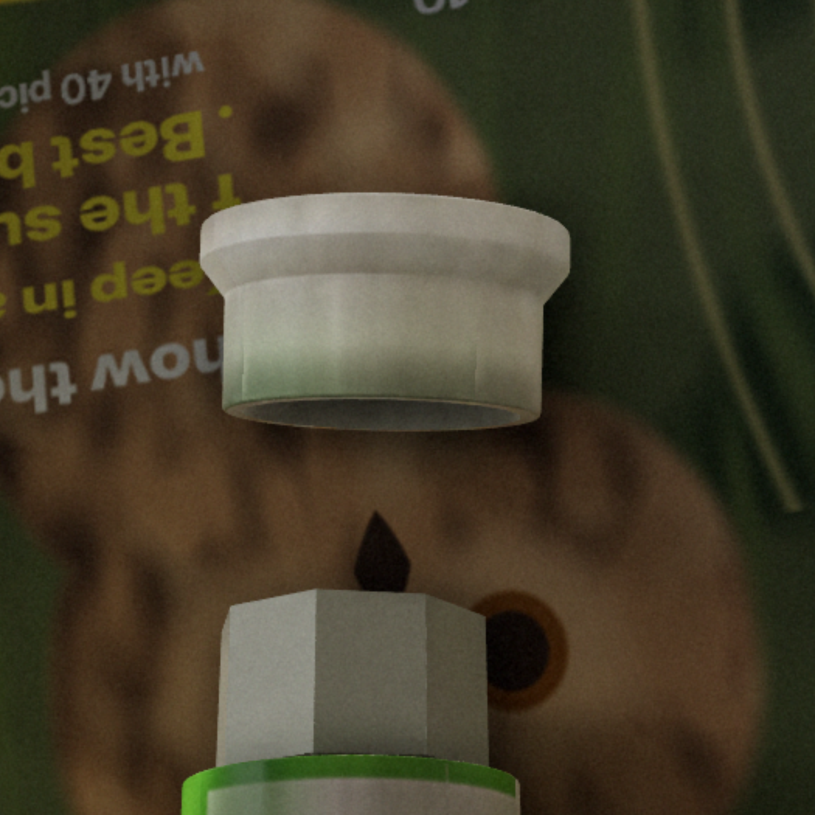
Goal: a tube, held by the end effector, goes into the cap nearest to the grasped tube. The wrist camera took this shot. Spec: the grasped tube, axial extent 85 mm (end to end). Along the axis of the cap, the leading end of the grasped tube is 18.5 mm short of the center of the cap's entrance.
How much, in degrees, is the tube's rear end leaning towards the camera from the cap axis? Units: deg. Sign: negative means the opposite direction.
+15

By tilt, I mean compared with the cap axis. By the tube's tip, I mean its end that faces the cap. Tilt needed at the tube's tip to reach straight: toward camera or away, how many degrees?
Toward, 15°

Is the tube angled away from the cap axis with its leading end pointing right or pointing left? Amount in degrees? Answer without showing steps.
1° left
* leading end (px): (351, 623)
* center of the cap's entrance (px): (381, 415)
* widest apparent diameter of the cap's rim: 276 px
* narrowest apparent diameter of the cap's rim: 29 px
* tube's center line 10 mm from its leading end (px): (351, 738)
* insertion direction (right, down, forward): [0.02, -0.98, 0.21]
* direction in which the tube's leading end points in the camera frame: [-0.01, -0.90, 0.45]
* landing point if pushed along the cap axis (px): (356, 414)
